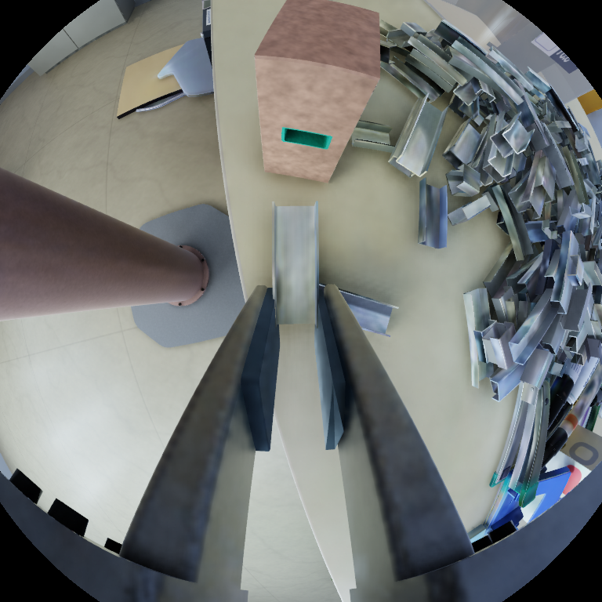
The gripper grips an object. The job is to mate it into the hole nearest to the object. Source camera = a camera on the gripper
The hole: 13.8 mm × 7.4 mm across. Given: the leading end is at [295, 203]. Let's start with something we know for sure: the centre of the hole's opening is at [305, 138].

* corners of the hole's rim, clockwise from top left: [284, 128], [329, 136], [325, 148], [284, 141]
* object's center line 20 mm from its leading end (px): [295, 273]
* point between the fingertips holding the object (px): [296, 317]
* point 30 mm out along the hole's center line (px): [288, 224]
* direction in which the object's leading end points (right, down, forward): [-0.01, -0.99, -0.12]
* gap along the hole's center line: 24 mm
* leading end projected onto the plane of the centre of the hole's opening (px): [308, 138]
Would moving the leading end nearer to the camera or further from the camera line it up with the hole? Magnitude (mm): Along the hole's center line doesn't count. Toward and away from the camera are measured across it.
0 mm
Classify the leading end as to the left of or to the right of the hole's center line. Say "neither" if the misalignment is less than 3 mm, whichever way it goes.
neither
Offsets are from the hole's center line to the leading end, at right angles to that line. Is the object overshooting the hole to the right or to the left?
right
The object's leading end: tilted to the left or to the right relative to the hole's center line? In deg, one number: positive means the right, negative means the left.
-10.5
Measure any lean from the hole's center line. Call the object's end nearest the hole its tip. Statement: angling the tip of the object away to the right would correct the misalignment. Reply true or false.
true
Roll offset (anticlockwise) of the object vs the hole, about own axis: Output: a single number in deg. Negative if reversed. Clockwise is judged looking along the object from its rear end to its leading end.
3.4
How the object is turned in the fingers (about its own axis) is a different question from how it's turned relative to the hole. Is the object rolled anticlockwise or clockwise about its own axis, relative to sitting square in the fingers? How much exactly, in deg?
0.6 degrees clockwise
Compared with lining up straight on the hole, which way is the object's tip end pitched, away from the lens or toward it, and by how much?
Toward the lens, 4.8°
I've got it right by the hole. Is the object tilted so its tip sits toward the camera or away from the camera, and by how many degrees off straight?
Tip toward the camera, 4.8°
